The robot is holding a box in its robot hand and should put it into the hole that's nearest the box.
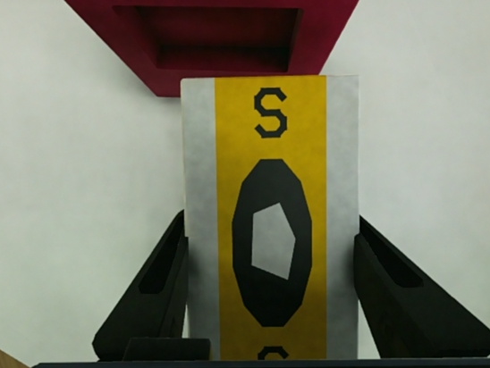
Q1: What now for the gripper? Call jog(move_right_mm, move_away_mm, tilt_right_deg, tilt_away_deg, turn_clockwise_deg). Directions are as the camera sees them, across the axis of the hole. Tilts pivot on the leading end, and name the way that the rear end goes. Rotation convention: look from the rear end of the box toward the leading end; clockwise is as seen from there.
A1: jog(-24.2, 0.7, -4, 1, -3)

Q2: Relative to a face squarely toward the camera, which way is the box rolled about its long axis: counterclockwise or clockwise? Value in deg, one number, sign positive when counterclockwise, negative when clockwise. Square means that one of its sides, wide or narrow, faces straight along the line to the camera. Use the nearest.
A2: -6
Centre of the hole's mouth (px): (214, 45)
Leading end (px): (264, 98)
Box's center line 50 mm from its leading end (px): (265, 206)
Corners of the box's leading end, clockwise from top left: (179, 77), (361, 72), (323, 113), (198, 115)
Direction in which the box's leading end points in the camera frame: [-0.02, -1.00, -0.05]
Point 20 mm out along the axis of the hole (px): (212, 90)
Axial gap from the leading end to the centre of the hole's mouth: 22.2 mm
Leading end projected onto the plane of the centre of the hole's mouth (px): (267, 48)
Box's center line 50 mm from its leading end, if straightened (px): (257, 206)
